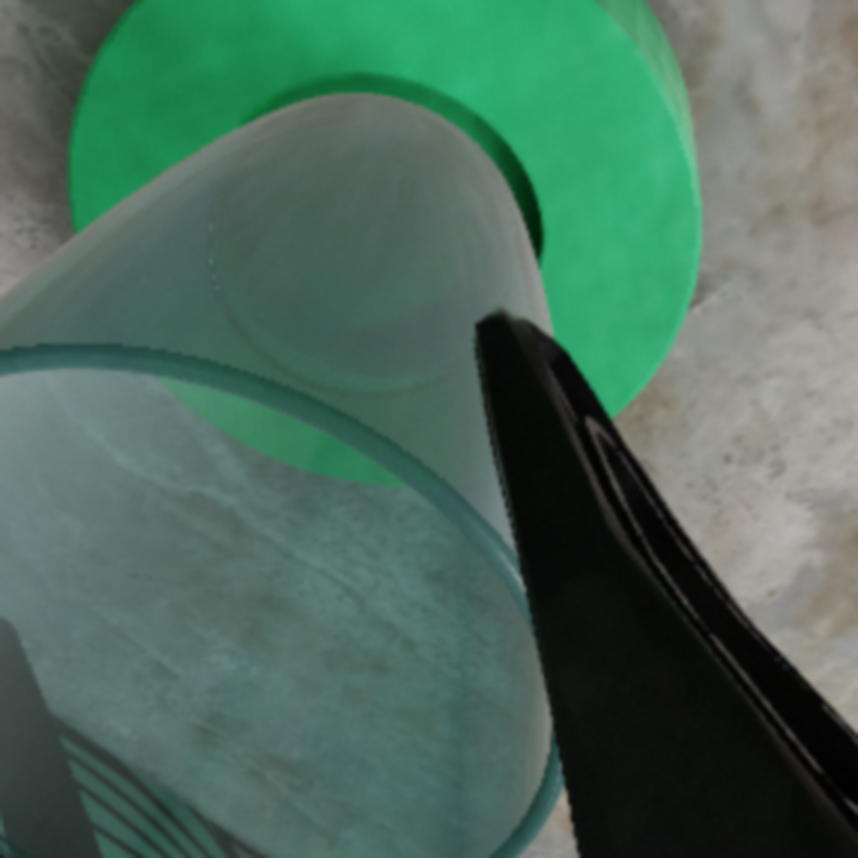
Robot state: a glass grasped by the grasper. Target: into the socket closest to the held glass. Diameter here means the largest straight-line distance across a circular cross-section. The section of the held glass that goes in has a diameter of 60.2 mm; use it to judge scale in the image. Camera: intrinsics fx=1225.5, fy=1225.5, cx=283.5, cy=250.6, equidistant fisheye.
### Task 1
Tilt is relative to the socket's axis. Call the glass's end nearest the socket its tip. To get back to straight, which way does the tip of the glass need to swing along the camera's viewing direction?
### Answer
Toward the camera
